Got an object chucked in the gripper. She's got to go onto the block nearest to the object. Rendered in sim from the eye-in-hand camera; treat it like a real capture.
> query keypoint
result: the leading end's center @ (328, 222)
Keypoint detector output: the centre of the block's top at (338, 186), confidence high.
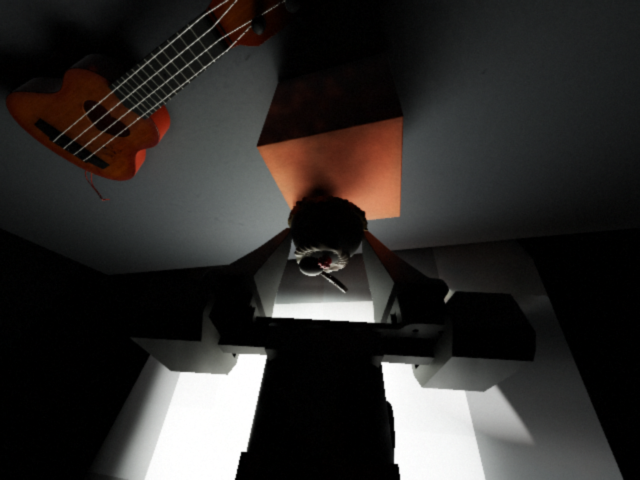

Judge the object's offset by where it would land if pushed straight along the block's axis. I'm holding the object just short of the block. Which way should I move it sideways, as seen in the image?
Right.

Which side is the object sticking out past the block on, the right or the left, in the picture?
left

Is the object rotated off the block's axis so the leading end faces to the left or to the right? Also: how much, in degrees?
Right, 1°

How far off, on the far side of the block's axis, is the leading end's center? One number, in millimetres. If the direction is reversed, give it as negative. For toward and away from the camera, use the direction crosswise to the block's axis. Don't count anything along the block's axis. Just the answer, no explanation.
14.9

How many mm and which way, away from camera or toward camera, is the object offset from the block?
14.9 mm away from the camera.

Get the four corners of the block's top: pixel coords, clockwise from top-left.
(254, 146), (404, 114), (400, 217), (300, 228)

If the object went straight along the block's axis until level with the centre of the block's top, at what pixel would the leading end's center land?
(329, 198)

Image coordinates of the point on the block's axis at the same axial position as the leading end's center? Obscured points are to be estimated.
(337, 211)
